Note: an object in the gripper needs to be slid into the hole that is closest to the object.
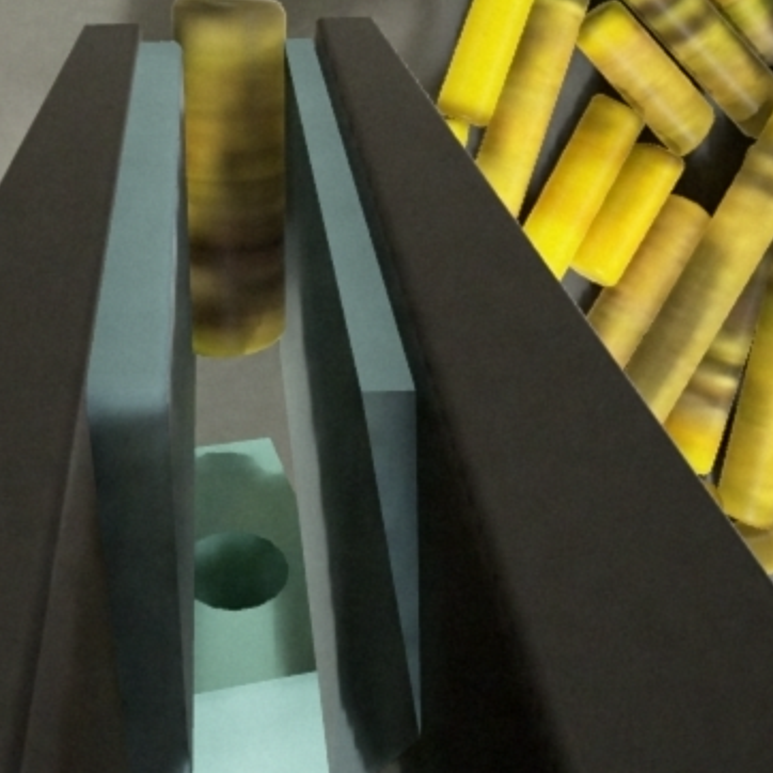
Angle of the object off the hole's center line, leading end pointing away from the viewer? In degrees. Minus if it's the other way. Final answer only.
-6
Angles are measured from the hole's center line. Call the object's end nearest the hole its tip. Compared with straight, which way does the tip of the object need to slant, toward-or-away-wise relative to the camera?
Away from the camera
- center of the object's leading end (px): (235,347)
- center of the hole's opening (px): (234,569)
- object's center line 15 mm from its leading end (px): (232,163)
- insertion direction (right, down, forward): [0.01, 0.93, 0.37]
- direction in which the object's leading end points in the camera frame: [0.02, 0.96, 0.27]
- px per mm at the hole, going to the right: 11.3
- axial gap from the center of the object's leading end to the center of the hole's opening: 22.6 mm
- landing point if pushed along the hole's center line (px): (235,570)
